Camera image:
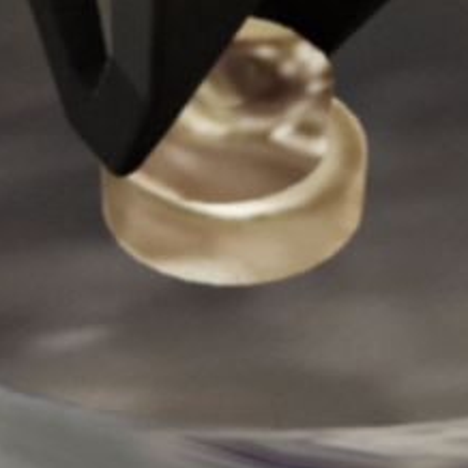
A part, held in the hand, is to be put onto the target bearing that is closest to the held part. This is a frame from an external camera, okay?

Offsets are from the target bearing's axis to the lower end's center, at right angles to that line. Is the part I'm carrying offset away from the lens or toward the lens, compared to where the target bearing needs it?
It's offset away from the lens.
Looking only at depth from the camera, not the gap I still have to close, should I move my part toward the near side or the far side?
Toward the near side.
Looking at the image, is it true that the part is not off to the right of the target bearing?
Yes
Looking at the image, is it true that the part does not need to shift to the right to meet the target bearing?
No
